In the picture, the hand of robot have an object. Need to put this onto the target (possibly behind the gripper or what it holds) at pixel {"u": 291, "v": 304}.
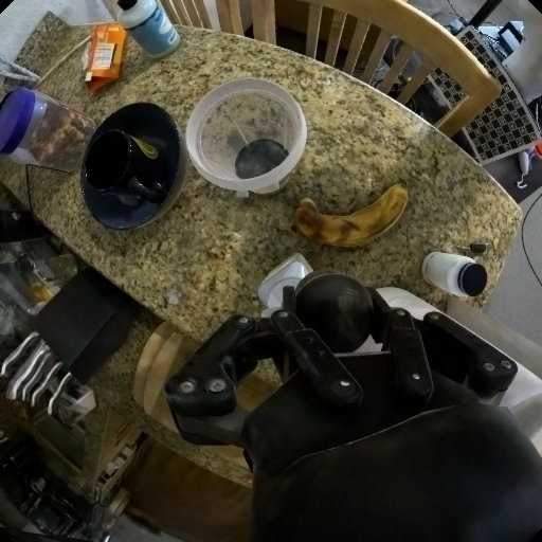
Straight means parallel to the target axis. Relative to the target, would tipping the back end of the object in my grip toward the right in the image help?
No
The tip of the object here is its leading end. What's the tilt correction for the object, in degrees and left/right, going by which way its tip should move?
4° right
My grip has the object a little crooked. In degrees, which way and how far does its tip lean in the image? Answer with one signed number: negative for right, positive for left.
4°
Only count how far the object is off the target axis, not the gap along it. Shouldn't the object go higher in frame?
No
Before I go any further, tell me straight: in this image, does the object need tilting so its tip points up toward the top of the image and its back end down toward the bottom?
No
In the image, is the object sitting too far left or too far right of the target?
Right
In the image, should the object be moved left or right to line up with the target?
Left
